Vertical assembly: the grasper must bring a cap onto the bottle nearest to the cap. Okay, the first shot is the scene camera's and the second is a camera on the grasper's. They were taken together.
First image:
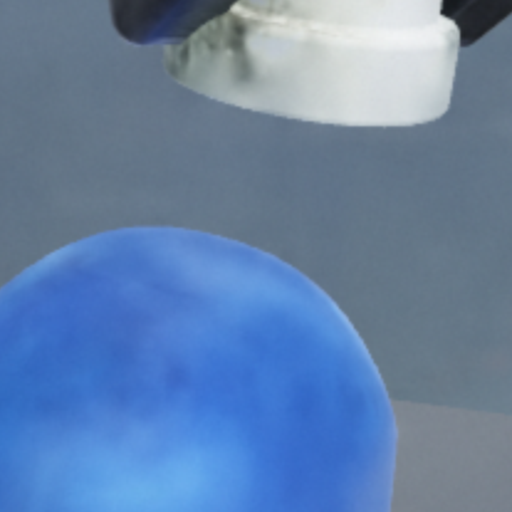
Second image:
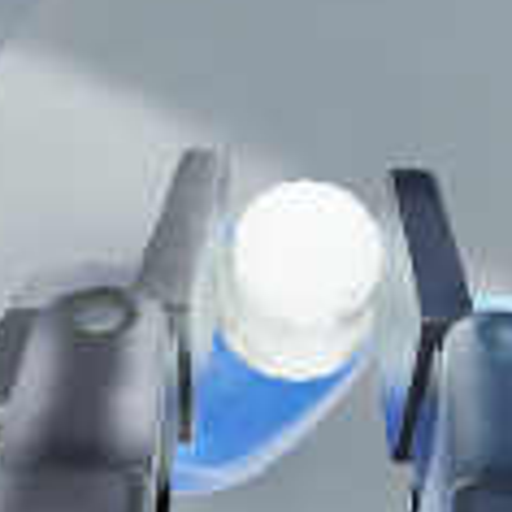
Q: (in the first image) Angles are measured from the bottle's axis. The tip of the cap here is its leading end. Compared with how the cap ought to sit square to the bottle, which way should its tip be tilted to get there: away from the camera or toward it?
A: Away from the camera

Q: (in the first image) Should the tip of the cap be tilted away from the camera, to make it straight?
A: Yes

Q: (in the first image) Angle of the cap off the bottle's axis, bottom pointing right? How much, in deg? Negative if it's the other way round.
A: 2

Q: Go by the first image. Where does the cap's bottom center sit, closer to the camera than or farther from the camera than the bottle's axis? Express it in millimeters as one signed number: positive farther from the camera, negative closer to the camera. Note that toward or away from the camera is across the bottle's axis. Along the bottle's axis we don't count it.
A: 9.0

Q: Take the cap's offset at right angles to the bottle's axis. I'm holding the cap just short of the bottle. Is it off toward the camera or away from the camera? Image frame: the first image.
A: It's off away from the camera.
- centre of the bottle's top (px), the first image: (184, 249)
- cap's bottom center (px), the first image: (304, 86)
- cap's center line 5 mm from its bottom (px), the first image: (313, 31)
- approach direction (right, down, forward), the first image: [-0.19, 0.96, 0.18]
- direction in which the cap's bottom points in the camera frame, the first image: [-0.15, 0.98, 0.16]
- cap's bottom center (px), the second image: (296, 299)
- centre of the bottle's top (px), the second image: (224, 331)
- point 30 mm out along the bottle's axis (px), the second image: (220, 295)
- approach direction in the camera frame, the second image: [-0.10, 0.18, 0.98]
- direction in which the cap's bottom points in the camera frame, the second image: [-0.08, 0.22, 0.97]
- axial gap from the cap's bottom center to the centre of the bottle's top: 13.7 mm
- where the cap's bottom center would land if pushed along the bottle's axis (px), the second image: (290, 315)
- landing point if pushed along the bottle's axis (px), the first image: (275, 232)
